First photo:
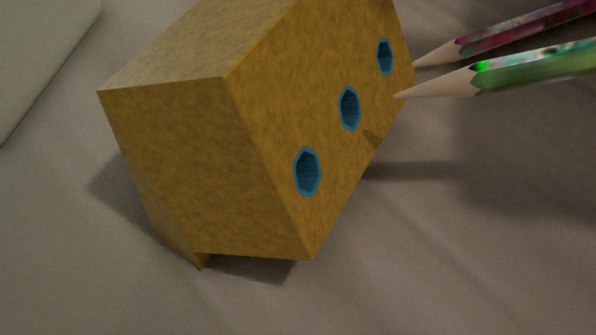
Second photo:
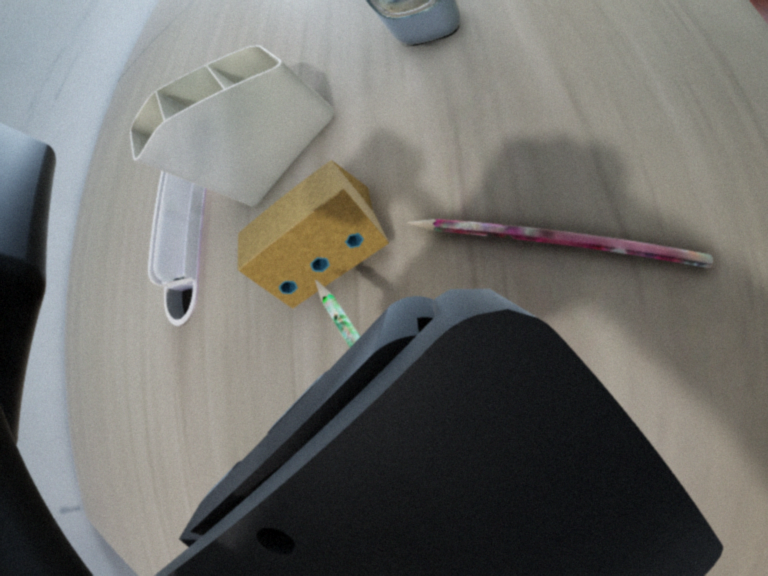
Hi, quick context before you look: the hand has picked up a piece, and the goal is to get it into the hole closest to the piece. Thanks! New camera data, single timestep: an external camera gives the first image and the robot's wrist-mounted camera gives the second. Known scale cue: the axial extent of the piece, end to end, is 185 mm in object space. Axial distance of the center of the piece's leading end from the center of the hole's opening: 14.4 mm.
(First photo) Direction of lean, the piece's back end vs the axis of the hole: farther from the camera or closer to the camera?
farther

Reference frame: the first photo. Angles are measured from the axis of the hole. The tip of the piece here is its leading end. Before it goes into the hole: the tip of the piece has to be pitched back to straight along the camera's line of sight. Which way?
Away from the lens

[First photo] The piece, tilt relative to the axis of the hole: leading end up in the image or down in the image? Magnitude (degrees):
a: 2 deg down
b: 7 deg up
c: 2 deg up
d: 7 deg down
d

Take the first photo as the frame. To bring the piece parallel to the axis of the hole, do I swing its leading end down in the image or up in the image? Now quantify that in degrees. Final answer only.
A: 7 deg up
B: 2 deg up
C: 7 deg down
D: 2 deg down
A

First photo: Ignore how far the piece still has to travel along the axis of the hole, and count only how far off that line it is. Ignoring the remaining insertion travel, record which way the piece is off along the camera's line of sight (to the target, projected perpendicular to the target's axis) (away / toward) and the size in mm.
Toward, 4.5 mm
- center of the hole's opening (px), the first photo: [349, 108]
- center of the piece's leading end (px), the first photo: [394, 96]
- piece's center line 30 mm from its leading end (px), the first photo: [528, 69]
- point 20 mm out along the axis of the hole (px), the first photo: [424, 103]
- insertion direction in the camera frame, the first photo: [-0.83, 0.01, 0.56]
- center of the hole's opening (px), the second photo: [320, 264]
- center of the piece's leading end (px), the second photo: [316, 280]
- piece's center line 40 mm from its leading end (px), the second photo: [344, 326]
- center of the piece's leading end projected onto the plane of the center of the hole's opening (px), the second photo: [312, 263]
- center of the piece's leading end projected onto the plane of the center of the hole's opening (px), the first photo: [340, 100]

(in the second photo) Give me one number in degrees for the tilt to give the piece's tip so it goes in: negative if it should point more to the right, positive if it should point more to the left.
-12°
